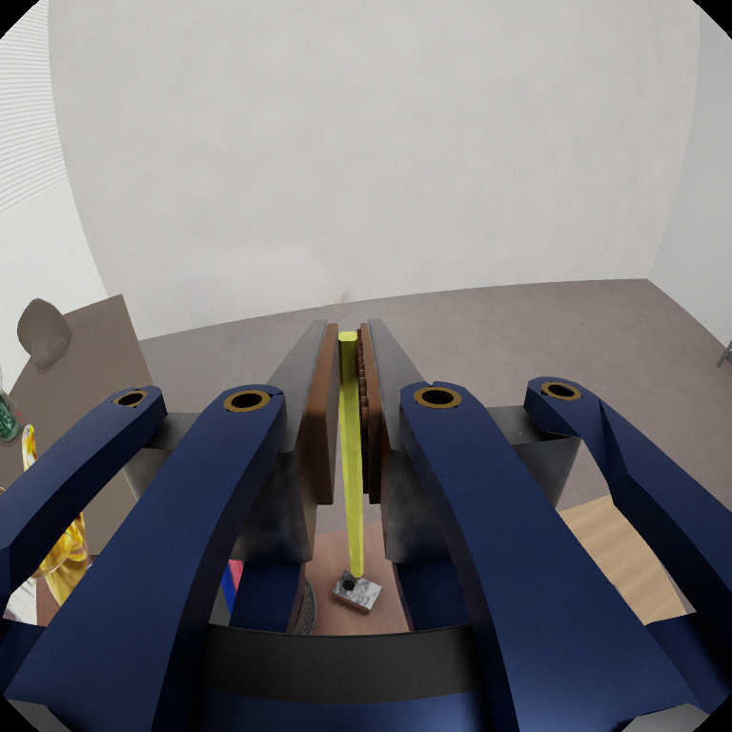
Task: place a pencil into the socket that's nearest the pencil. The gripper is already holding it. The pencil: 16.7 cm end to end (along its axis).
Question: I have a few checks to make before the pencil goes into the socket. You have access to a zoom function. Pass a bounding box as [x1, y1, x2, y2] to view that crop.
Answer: [300, 540, 400, 640]
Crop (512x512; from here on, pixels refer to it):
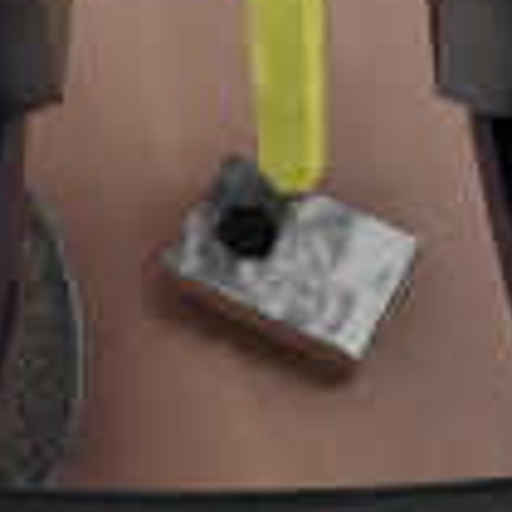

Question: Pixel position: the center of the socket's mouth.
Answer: [247, 232]

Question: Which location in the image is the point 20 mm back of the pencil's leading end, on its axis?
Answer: [290, 139]

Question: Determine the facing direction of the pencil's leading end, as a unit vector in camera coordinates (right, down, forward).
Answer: [0.00, 0.86, 0.51]

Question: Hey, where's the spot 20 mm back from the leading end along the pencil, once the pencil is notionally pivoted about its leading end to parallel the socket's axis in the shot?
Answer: [290, 173]

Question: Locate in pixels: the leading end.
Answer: [294, 205]

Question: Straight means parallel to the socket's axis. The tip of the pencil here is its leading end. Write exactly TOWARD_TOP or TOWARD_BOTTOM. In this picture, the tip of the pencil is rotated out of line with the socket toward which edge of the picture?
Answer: TOWARD_BOTTOM

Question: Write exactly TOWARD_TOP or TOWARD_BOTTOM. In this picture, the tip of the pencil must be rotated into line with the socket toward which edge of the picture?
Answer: TOWARD_TOP

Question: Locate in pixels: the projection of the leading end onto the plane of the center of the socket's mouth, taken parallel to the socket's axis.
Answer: [295, 212]

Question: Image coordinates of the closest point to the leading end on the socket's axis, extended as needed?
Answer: [245, 226]

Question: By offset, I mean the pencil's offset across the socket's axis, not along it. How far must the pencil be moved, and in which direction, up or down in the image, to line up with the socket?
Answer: 2.8 mm down

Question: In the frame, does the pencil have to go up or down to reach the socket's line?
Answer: It has to go down in the frame.
